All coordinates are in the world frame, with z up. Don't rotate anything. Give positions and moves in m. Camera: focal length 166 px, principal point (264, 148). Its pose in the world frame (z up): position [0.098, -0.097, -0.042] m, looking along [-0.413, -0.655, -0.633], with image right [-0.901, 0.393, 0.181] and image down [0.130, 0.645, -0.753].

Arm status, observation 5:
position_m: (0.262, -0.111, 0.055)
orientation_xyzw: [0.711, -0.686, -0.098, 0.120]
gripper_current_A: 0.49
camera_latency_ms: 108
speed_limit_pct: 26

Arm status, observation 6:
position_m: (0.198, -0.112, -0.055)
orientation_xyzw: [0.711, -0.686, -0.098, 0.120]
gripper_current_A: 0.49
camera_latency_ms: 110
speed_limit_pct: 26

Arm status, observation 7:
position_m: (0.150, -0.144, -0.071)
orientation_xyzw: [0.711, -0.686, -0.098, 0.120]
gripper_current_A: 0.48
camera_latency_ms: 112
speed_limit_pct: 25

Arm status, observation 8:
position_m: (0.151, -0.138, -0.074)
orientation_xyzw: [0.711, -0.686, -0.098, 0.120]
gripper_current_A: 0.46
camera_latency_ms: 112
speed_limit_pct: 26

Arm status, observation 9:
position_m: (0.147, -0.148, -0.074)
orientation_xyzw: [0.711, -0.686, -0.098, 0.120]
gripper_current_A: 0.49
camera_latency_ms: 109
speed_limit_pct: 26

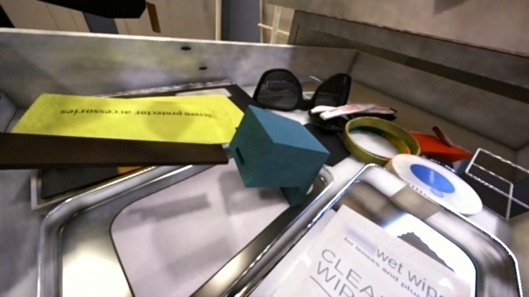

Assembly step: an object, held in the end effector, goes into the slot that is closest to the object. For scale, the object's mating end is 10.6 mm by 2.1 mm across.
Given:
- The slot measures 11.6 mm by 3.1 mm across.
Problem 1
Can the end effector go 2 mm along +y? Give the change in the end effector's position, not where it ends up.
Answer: (0.000, 0.002, 0.000)

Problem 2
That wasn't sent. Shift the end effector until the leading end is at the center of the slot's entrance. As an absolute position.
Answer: (0.139, -0.151, -0.080)

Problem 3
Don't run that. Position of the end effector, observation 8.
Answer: (0.151, -0.138, -0.074)
